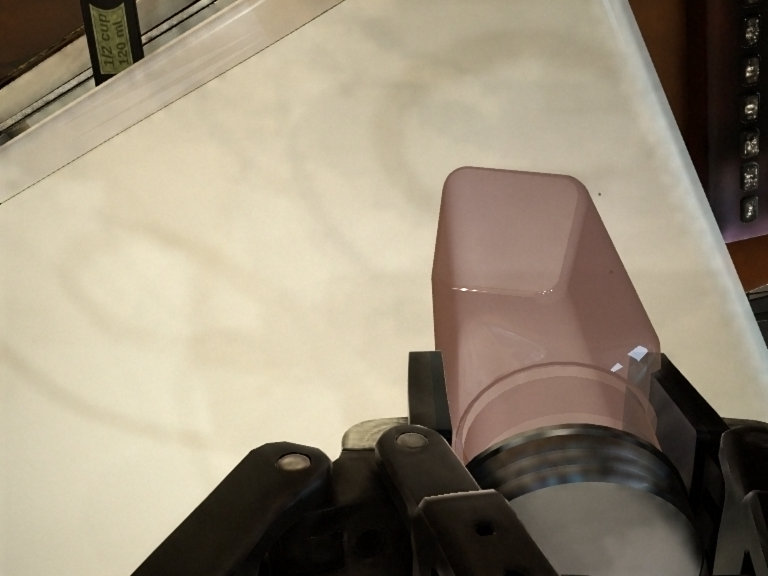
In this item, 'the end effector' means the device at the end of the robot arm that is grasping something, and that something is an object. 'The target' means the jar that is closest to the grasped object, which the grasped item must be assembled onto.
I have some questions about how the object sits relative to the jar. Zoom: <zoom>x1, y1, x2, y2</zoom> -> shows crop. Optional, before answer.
<zoom>348, 156, 768, 576</zoom>
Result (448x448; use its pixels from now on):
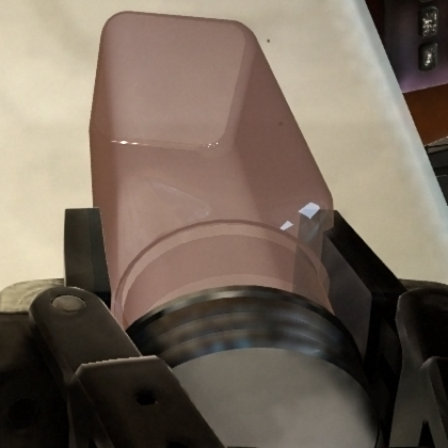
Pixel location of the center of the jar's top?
(234, 357)
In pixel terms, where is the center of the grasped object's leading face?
(227, 385)
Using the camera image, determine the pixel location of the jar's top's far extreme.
(246, 430)
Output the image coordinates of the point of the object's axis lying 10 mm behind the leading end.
(238, 433)
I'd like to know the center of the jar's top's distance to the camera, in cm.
15.3 cm
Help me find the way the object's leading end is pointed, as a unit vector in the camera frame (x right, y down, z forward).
[0.03, -0.51, 0.86]
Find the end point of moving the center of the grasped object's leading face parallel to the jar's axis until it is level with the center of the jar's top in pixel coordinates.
(223, 361)
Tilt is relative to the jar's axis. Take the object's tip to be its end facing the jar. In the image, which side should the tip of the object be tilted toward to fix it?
Right
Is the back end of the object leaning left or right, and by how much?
Right, 2°
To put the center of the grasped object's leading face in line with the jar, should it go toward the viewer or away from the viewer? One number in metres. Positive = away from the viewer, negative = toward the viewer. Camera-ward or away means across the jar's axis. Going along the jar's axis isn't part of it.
-0.0005
